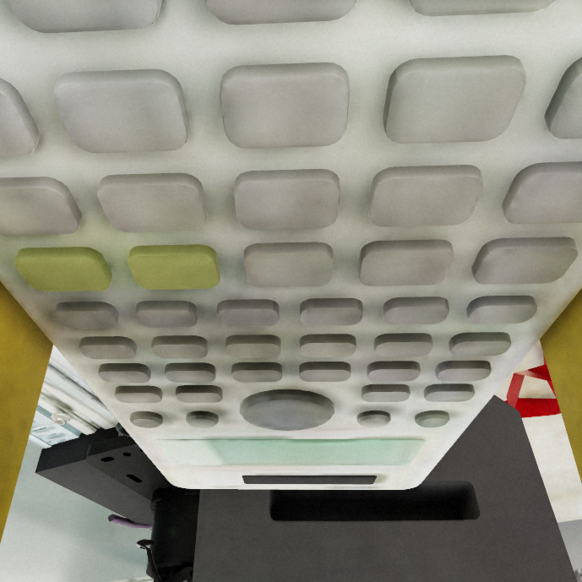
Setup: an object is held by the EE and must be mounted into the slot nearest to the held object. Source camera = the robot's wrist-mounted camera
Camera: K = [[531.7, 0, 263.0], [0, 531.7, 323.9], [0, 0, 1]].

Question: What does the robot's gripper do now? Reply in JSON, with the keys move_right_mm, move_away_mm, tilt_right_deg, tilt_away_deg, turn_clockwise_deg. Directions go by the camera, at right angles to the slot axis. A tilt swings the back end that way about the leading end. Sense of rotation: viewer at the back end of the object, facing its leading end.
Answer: {"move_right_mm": 29.3, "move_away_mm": 16.0, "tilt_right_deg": -1, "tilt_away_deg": 9, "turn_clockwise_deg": -1}
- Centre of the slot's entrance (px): [372, 500]
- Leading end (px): [293, 472]
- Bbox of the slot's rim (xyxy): [269, 480, 482, 521]
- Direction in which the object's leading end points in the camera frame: [0.05, 0.50, 0.86]
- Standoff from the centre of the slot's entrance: 47 mm
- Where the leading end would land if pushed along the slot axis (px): [292, 522]
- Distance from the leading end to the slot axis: 33 mm
